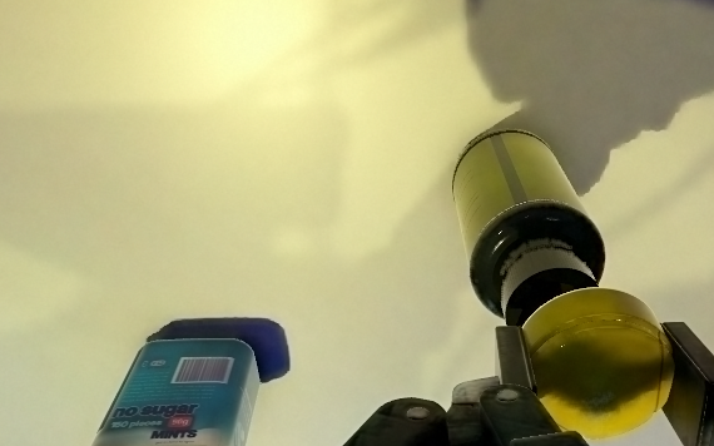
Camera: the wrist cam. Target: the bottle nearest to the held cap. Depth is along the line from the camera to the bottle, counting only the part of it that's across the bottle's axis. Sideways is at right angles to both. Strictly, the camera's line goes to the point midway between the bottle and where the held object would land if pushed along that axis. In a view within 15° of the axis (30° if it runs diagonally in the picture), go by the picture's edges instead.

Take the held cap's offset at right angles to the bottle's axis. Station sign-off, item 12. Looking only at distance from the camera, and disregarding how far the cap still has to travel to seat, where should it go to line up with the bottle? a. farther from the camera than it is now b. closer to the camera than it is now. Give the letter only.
a

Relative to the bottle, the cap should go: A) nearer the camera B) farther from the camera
B

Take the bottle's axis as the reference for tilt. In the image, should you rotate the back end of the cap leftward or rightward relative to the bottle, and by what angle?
Rightward, 4°

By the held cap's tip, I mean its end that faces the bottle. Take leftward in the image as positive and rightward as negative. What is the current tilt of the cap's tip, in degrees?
-4°

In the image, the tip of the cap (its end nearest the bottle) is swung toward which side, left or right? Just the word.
right

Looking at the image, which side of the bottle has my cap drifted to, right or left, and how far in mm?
Right, 5.1 mm

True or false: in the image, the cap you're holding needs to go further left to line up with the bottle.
True
